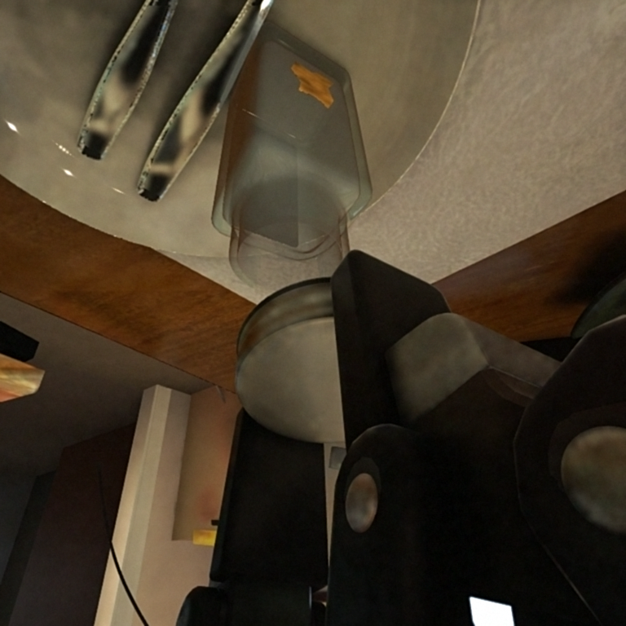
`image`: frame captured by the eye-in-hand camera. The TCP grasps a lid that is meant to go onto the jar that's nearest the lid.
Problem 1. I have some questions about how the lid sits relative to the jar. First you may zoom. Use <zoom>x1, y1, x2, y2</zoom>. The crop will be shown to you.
<zoom>180, 50, 560, 430</zoom>
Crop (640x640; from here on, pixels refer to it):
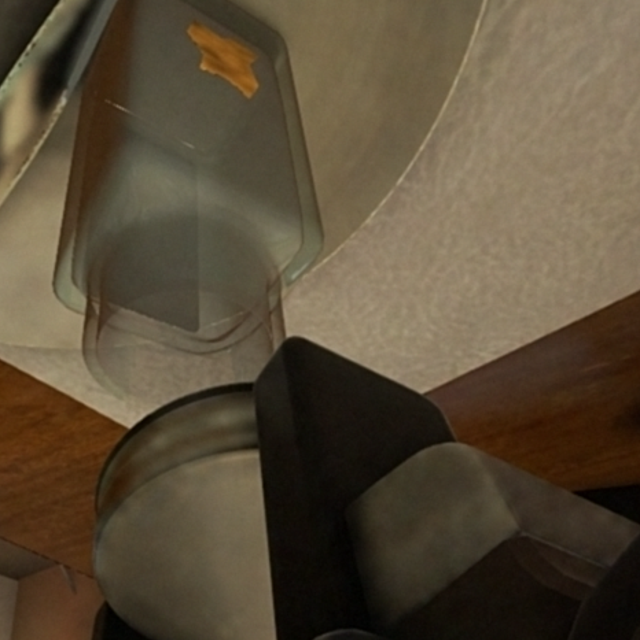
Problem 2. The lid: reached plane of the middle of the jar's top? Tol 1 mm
no
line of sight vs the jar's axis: 49 degrees
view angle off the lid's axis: 45 degrees
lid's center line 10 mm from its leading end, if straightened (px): (258, 577)
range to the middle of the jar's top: 11.5 cm
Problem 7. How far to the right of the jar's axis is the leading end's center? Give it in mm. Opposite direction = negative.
10
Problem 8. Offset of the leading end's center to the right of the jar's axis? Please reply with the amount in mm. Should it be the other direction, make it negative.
10
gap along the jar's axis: 36 mm
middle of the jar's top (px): (185, 356)
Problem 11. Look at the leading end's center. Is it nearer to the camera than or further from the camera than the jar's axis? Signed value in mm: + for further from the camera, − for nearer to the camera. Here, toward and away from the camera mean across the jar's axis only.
-9
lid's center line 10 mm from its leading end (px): (258, 564)
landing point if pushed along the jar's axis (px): (239, 321)
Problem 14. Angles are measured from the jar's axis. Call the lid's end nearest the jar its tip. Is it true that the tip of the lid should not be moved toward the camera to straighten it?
No
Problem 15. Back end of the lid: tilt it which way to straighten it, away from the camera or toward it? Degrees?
Away from the camera, 18°
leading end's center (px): (253, 509)
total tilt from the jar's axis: 18 degrees
